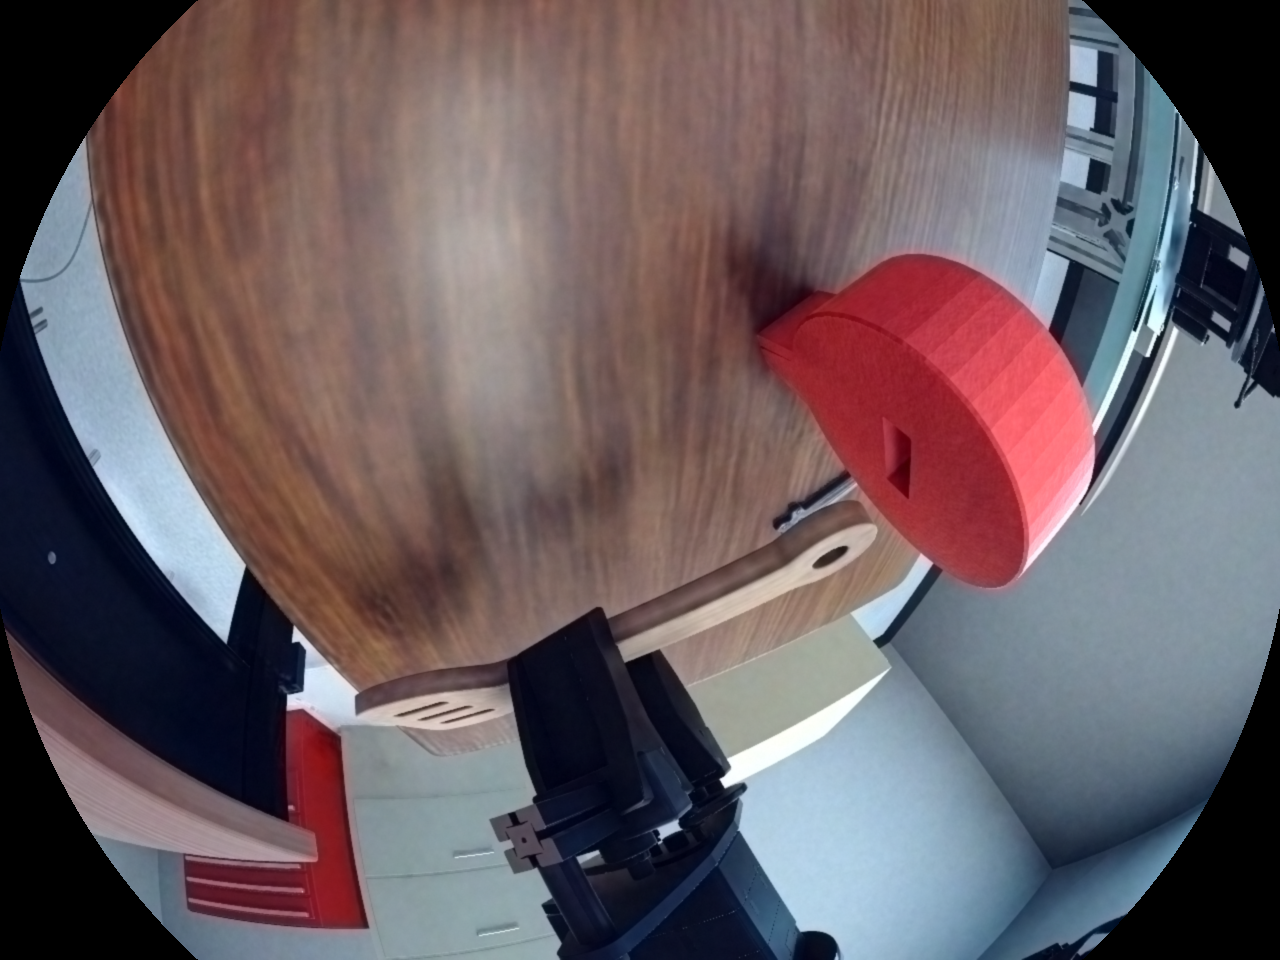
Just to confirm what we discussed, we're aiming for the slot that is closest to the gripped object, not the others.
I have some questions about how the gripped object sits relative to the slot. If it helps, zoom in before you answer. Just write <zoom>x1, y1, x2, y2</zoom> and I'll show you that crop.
<zoom>570, 290, 1080, 800</zoom>
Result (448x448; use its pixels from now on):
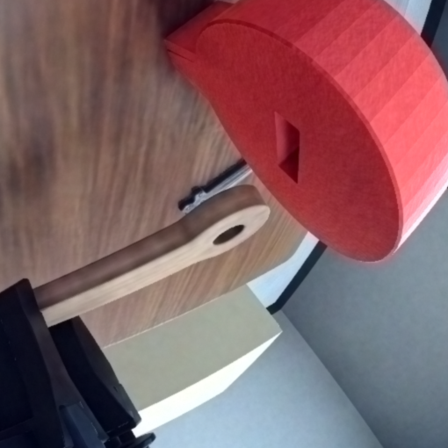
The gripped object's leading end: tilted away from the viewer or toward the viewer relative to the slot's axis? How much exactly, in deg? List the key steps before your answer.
If it were straight, the gripped object would be seen about 75° from end-on
It's seen about 76° from end-on
Its tail end leans 76 - 75 = 1° away from the viewer, so its leading end points toward the viewer
Final answer: 1° toward
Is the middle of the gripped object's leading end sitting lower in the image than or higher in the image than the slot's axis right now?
lower
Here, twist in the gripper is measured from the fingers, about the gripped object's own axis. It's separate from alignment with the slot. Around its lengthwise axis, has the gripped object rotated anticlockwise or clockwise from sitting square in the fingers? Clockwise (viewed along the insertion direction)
anticlockwise
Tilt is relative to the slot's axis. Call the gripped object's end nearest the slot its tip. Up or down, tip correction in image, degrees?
Up 11°
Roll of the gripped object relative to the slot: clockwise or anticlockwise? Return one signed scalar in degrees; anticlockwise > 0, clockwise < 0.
-4
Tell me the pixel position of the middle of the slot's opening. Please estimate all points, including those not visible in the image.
(287, 150)
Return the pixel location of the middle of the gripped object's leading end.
(264, 202)
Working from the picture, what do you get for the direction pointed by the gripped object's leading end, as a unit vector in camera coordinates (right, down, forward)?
[0.87, -0.45, -0.17]
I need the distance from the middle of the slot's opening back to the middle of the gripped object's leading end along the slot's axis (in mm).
14.6
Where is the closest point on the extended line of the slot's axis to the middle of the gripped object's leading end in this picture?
(249, 183)
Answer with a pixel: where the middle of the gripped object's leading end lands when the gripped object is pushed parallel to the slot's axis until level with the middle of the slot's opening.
(301, 168)
